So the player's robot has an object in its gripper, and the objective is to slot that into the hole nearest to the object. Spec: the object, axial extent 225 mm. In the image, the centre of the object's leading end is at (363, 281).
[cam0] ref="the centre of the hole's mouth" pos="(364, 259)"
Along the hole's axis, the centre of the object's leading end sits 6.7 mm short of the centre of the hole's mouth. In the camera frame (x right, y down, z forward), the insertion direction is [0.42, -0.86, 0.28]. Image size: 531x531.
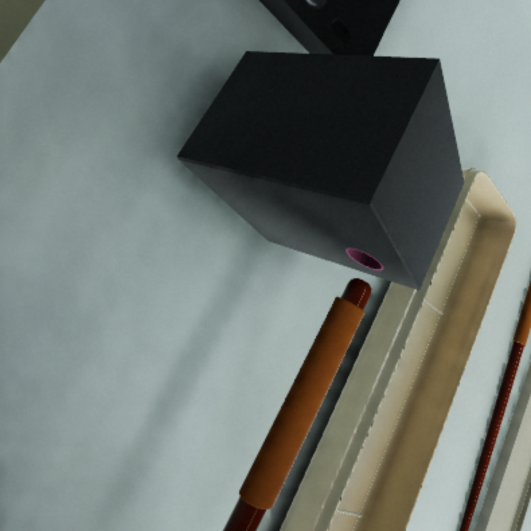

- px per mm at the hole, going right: 3.5
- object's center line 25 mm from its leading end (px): (321, 364)
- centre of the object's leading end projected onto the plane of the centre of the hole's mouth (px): (372, 260)
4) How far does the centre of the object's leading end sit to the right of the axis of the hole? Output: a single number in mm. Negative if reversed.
2.1
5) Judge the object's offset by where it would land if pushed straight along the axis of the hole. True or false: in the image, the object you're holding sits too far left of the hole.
False
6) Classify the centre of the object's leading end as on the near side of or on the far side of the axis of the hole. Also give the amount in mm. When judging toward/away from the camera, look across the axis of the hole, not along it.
2.8 mm to the near side
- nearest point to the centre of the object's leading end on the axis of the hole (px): (355, 279)
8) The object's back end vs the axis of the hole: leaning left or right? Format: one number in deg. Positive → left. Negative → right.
2
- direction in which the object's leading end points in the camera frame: [0.45, -0.85, 0.27]
